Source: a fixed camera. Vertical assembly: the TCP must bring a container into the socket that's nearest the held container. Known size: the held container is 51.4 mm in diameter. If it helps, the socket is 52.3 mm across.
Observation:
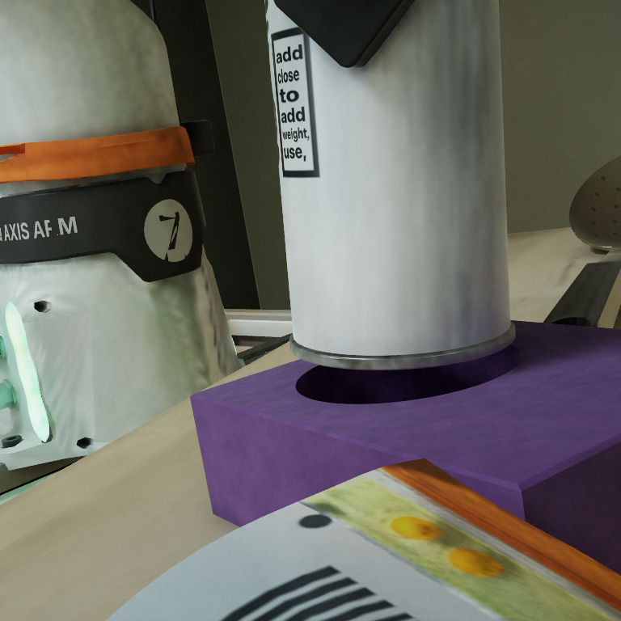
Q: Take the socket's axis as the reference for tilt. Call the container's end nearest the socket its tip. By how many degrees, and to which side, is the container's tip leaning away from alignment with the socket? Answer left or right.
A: 5 degrees, left
